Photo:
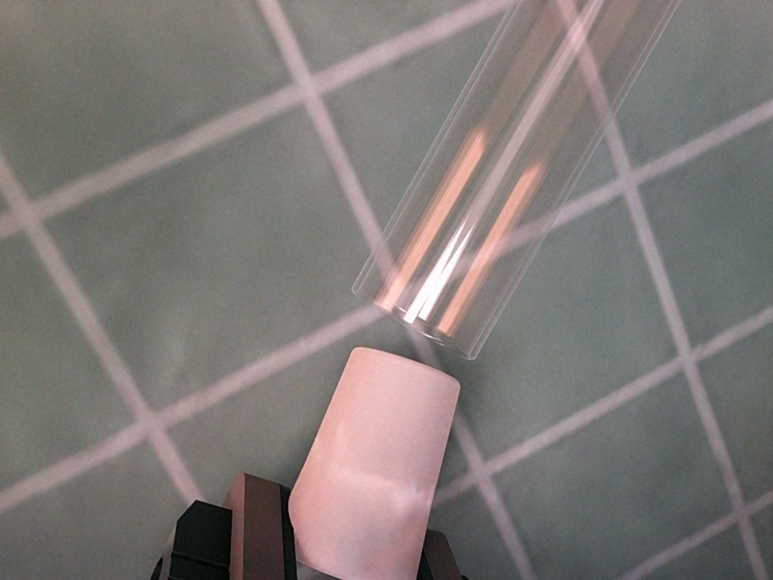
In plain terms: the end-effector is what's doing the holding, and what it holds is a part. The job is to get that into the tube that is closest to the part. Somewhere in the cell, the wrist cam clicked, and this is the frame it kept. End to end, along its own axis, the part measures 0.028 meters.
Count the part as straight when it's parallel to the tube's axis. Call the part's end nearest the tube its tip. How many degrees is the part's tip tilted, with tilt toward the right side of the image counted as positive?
-11°
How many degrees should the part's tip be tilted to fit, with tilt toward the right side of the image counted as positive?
11°
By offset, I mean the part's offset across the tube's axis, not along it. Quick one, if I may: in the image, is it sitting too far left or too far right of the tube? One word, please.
right
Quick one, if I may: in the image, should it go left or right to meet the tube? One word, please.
left
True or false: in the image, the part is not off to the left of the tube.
True
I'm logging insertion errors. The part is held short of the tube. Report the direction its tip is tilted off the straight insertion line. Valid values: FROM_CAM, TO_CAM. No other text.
FROM_CAM
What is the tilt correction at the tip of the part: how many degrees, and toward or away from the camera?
14° toward the camera
